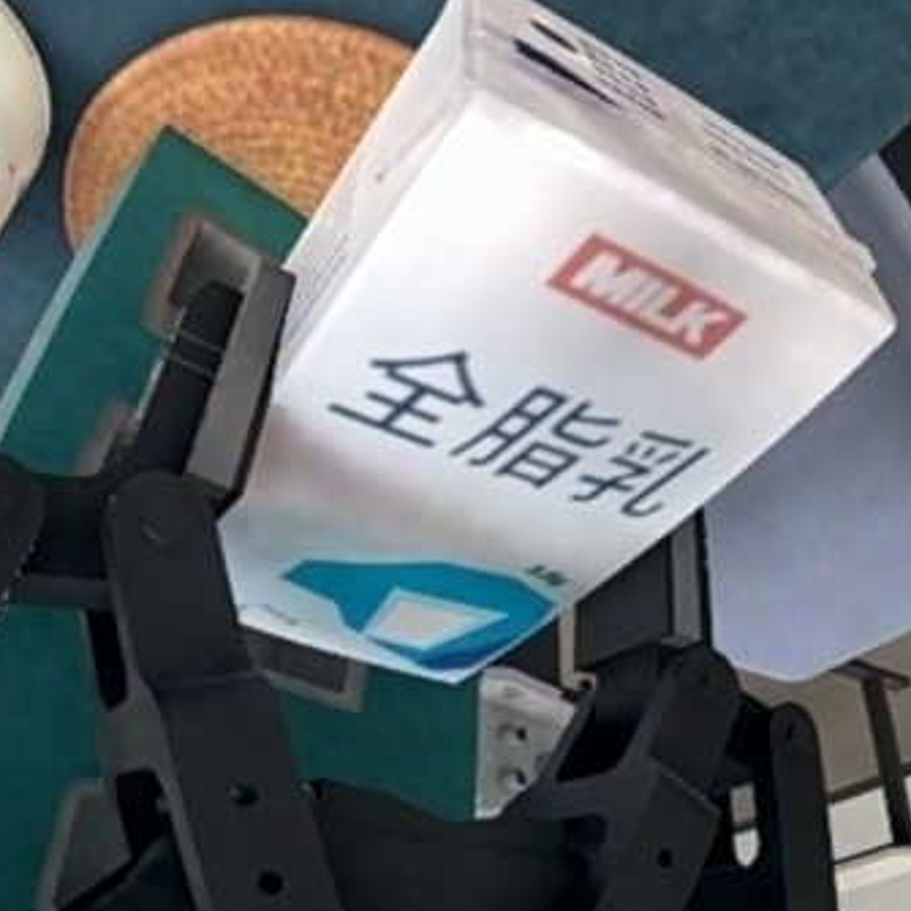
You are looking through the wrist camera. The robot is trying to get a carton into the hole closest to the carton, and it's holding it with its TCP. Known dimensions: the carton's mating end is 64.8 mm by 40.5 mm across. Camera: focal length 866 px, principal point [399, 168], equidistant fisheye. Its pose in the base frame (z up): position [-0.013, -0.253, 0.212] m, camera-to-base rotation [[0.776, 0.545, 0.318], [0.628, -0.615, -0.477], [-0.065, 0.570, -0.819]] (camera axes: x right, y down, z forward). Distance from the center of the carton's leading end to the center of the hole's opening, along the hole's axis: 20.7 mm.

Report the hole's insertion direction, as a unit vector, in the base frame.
[0.00, -1.00, 0.00]

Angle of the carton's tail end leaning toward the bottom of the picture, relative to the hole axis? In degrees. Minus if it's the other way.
-10

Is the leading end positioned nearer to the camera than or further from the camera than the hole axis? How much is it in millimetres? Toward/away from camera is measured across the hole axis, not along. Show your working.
Leading end at [317, 557], hole at [230, 561]
Gap along the axis ≈ 20.7 mm
Pushed straight in, it lands at [261, 588]
Its miss has a component of 12.2 px further from the camera
Scale that way ≈ 3.76 px/mm
Offset = 12.2 / 3.76 = 3.2 mm
Answer: further, 3.2 mm

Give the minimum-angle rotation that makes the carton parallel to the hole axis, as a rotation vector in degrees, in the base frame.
[4, 0, -10]

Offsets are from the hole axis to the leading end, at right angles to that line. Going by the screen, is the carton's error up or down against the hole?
The error is down on the screen.

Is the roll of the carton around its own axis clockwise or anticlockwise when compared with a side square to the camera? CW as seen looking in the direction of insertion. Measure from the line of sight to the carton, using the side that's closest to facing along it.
anticlockwise

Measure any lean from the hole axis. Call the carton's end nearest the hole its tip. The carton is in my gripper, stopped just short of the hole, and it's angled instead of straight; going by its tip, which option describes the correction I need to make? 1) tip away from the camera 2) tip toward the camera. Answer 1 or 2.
2

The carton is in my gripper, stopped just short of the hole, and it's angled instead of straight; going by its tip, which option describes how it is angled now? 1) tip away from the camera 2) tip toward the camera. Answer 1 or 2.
1

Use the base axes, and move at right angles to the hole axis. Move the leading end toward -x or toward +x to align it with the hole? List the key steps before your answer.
Move toward the bottom of the picture ≈ -8.3 mm, along [0.75, 0.00, 0.66]
Move further from the camera ≈ -3.2 mm, along [0.66, 0.00, -0.75]
x: -8.3 × 0.75 + -3.2 × 0.66 = -8.3 mm
Answer: -x

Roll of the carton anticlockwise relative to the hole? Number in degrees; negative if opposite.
-1
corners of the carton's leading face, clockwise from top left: [188, 419], [458, 526], [456, 689], [138, 587]
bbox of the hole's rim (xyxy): [59, 413, 364, 699]
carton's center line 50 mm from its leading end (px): [454, 412]
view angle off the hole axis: 36 degrees
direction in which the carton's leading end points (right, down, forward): [-0.49, 0.74, 0.47]
